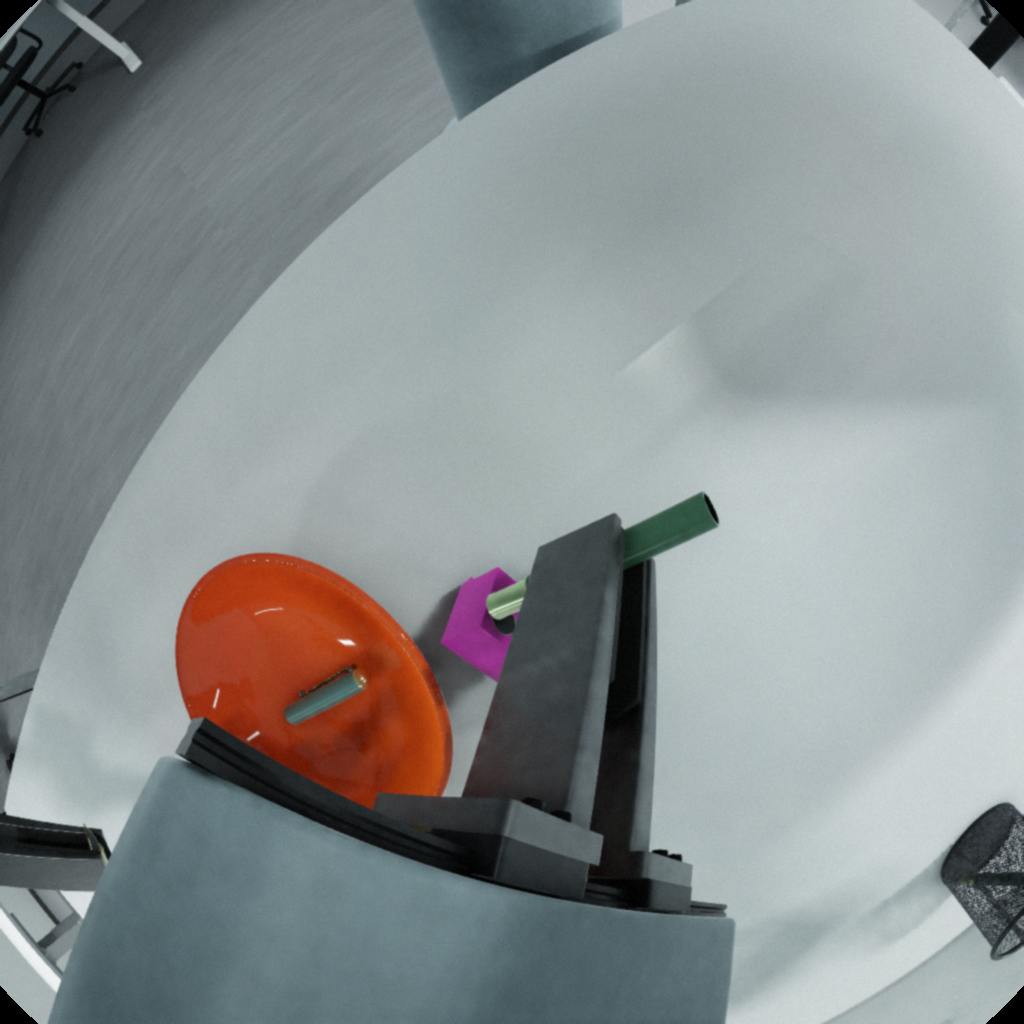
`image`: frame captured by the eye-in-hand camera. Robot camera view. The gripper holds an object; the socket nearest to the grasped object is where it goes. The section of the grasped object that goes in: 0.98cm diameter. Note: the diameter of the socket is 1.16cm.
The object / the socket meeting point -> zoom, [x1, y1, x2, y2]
[380, 520, 520, 660]
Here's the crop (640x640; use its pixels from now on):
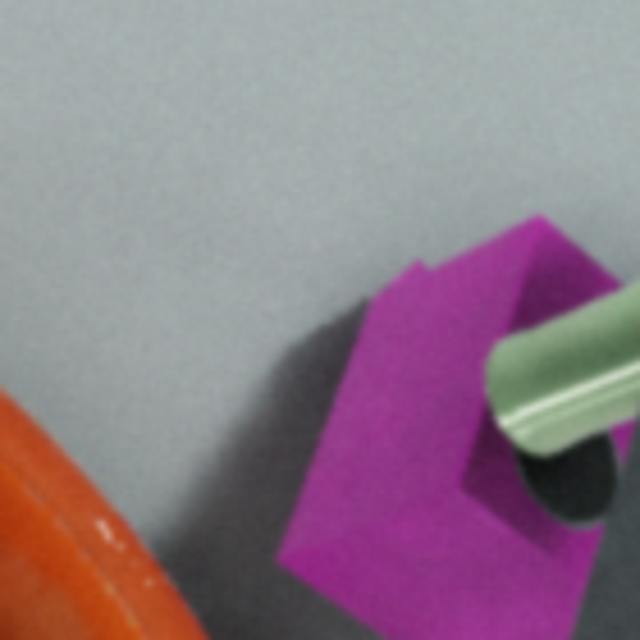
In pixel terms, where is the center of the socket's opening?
(567, 455)
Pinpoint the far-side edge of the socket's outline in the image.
(609, 437)
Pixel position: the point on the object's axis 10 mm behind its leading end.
(618, 358)
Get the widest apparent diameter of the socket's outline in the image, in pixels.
139
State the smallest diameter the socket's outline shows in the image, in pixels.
92
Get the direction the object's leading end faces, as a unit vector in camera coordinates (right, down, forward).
[-0.75, 0.42, 0.51]
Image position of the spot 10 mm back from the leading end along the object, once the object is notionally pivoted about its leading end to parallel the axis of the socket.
(613, 358)
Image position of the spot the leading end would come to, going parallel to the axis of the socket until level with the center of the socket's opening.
(477, 418)
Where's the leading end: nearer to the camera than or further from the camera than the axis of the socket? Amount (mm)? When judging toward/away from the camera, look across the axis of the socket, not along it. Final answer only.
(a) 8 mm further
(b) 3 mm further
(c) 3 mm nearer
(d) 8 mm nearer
d
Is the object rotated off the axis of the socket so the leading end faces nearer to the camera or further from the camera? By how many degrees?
4° nearer
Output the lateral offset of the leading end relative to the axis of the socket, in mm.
10
